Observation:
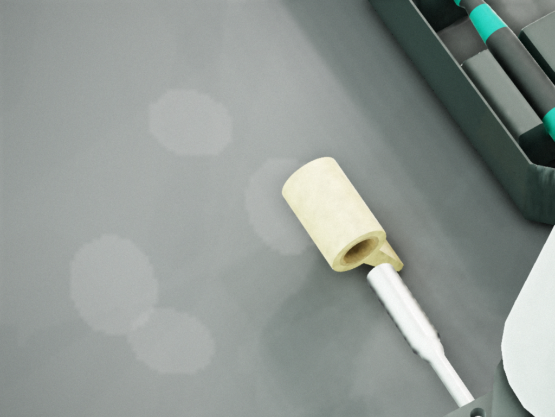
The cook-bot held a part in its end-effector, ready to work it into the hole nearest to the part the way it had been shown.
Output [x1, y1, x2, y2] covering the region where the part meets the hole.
[310, 220, 470, 380]
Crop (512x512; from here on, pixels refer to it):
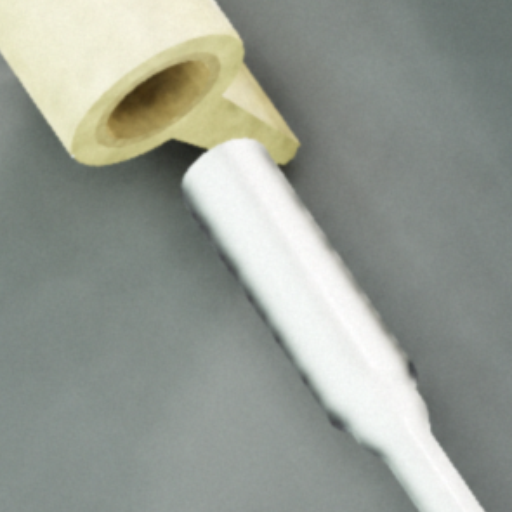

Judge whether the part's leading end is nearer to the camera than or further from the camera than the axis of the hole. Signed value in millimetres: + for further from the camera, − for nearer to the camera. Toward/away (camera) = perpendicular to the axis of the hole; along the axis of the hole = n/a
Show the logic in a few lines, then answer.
Leading end at [223, 174], hole at [157, 100]
Gap along the axis ≈ 9.8 mm
Pushed straight in, it lands at [172, 101]
Its miss has a component of 9.2 px further from the camera
Scale that way ≈ 3.83 px/mm
Offset = 9.2 / 3.83 = 2.4 mm
So: +2.4

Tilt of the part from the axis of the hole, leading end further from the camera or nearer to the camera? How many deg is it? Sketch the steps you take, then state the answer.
If it were straight, the part would be seen about 68° from end-on
It's seen about 55° from end-on
Its rear end leans 68 - 55 = 13° nearer to the camera, so its leading end points further from the camera
So: 13° further

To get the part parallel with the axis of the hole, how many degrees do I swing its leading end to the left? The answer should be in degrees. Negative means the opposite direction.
+1

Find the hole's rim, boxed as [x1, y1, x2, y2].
[106, 60, 209, 139]

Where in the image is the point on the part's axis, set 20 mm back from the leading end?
[315, 311]

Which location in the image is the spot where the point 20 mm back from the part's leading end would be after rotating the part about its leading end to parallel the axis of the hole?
[329, 327]

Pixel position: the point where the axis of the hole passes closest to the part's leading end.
[208, 173]
